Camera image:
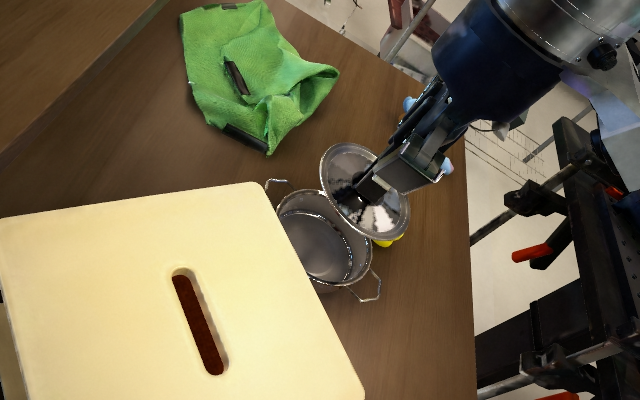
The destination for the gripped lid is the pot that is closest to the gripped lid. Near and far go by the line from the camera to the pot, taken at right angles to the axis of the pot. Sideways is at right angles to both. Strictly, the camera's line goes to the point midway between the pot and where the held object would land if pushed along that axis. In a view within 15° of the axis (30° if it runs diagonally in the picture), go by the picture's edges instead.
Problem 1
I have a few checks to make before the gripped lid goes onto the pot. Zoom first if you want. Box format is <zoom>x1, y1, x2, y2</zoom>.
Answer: <zoom>260, 100, 480, 320</zoom>
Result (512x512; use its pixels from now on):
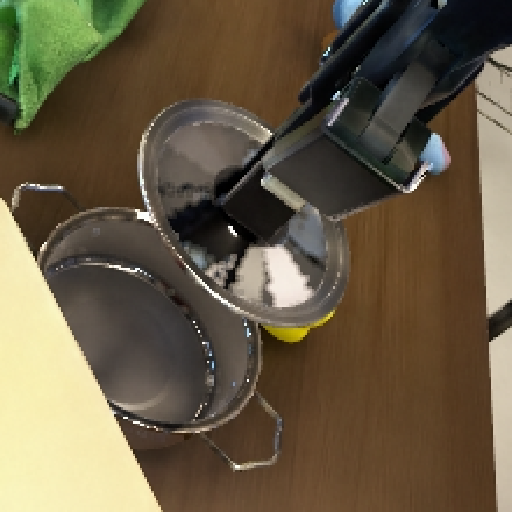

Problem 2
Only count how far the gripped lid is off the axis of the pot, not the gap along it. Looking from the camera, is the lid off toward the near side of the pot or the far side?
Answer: Far side

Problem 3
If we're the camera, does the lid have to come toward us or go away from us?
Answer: toward us

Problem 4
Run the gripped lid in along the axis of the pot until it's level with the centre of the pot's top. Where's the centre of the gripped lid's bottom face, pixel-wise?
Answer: (187, 273)

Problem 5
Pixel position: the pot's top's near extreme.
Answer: (81, 389)

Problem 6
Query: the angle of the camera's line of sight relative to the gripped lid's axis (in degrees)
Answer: 52°

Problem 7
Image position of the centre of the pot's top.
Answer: (152, 313)

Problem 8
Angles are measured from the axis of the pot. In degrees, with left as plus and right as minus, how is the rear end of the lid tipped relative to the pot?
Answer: -6°

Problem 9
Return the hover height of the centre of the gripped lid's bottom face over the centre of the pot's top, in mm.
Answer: 44 mm

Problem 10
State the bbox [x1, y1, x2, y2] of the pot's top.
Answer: [32, 207, 262, 433]

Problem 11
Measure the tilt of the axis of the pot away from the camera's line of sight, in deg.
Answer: 43°

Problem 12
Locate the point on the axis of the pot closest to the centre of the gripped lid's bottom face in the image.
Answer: (210, 251)

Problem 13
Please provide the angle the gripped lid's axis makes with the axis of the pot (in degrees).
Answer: 6°
